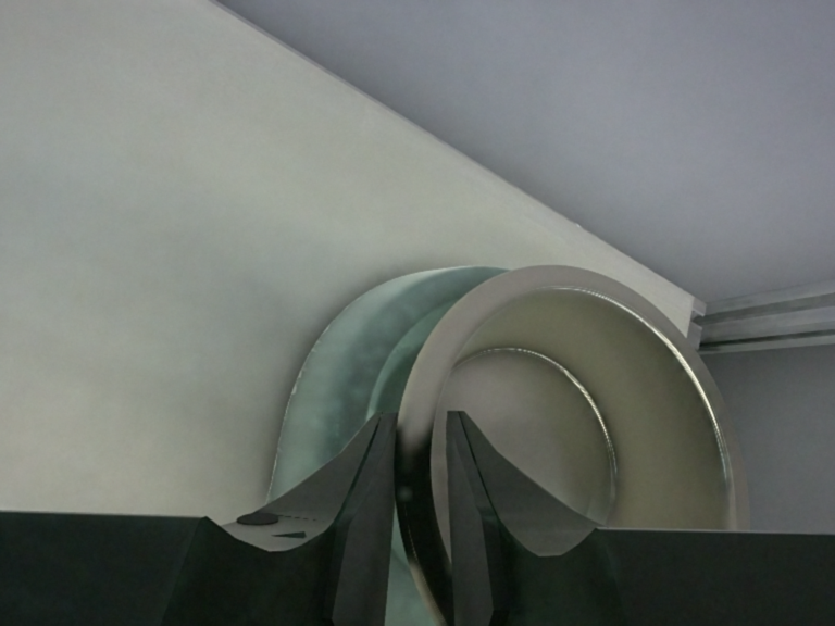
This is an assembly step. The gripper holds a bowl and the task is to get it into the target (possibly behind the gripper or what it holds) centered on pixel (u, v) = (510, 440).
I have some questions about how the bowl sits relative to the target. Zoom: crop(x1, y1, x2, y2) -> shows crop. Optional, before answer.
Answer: crop(230, 136, 720, 626)
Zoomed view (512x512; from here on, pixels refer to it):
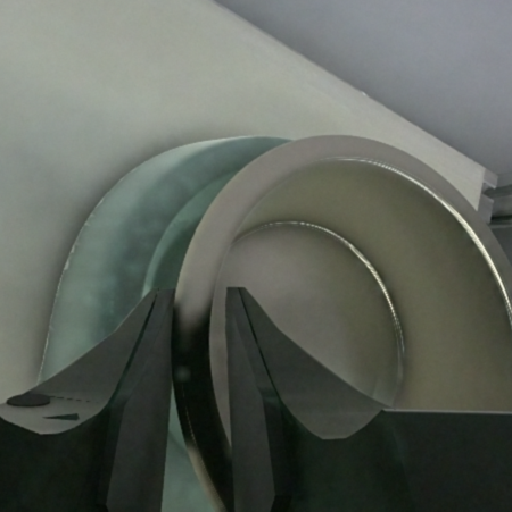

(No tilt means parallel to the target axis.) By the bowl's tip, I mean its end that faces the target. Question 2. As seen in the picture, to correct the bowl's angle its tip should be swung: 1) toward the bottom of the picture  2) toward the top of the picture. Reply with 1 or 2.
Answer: 2

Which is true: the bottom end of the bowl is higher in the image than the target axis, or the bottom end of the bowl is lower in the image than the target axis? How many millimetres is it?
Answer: Lower, 9 mm

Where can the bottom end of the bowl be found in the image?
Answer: (302, 343)

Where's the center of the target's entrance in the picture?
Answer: (292, 318)

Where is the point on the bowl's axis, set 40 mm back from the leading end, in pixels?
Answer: (378, 343)

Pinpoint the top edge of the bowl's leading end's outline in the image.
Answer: (309, 222)

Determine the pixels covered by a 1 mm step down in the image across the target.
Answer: 2.6

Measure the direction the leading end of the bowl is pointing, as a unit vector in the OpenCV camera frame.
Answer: [-0.38, 0.28, 0.88]

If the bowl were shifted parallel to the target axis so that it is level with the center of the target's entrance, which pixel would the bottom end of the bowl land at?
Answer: (290, 341)
